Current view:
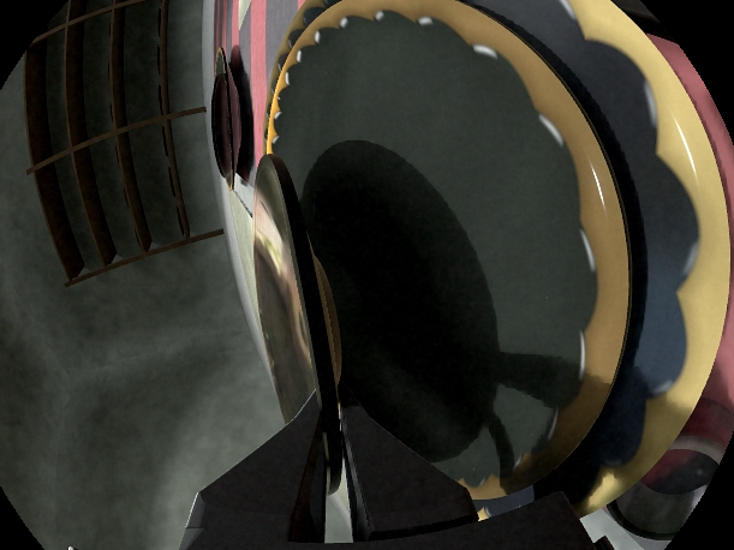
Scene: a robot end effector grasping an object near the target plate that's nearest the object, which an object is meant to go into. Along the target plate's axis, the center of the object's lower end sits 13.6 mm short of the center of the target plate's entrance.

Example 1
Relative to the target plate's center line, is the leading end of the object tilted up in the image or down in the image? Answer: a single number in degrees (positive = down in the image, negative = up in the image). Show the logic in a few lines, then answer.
Leading end at (315, 321)
30 mm back along its center line: (272, 329)
If it were straight, that would be at (274, 336)
The difference has a component of 7.4 px up in the image
At about 1.52 px/mm, that's 7.4 / 1.52 = 4.9 mm
Its rear end leans asin(4.9 / 30) = 9° that way, so its leading end points down in the image
So: 9

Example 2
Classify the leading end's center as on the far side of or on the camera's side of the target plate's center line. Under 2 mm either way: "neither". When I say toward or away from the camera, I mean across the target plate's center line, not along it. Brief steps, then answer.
Leading end at (315, 321), target plate at (334, 274)
Gap along the axis ≈ 13.6 mm
Pushed straight in, it lands at (332, 315)
Its miss has a component of 14.2 px away from the camera
Scale that way ≈ 0.53 px/mm
Offset = 14.2 / 0.53 = 26.8 mm
So: far side

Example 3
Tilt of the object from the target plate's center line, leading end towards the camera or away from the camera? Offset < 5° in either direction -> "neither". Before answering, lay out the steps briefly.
If it were straight, the object would be seen about 75° from end-on
It's seen about 76° from end-on
Its rear end leans 76 - 75 = 1° away from the camera, so its leading end points towards the camera
So: neither

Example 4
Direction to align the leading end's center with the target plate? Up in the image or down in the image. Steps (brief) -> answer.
Leading end at (315, 321), target plate at (334, 274)
Gap along the axis ≈ 13.6 mm
Pushed straight in, it lands at (332, 315)
Its miss has a component of 38.9 px down in the image
Scale that way ≈ 1.53 px/mm
Offset = 38.9 / 1.53 = 25.4 mm
So: up

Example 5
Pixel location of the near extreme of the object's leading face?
(339, 319)

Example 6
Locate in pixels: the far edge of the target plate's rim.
(291, 297)

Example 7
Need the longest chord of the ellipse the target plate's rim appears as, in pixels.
493 px

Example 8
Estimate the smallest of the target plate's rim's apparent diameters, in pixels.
299 px

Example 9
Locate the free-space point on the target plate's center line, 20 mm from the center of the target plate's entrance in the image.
(303, 283)

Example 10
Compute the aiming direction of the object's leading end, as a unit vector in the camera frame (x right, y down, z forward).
[0.91, -0.13, 0.40]

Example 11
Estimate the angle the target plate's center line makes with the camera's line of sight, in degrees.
68°

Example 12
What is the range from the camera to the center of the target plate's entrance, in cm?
17.1 cm

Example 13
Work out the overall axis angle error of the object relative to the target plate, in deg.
9°
